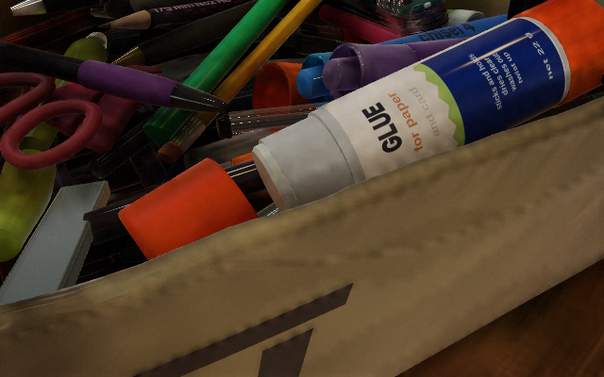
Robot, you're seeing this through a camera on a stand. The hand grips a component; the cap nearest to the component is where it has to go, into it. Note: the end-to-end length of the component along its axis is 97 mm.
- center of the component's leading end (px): (270, 188)
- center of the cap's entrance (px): (239, 204)
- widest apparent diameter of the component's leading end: 90 px
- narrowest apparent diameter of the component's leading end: 10 px
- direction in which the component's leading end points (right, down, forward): [-0.87, 0.46, -0.16]
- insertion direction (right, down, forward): [-0.79, 0.55, -0.26]
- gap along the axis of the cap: 8.5 mm
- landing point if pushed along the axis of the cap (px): (242, 208)
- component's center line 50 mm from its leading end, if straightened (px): (420, 87)
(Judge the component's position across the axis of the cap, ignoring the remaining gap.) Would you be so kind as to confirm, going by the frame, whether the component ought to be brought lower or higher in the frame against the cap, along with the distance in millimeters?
Higher, 1.3 mm
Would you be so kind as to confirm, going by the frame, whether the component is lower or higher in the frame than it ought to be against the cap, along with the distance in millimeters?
Lower, 1.3 mm
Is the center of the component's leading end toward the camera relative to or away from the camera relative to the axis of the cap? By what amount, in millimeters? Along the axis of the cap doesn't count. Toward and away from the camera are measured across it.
toward, 0.9 mm
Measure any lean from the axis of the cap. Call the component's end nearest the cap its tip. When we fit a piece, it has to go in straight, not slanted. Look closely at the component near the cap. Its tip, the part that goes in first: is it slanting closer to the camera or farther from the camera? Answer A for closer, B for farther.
B
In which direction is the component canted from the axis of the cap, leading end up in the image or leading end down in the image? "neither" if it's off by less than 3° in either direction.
up
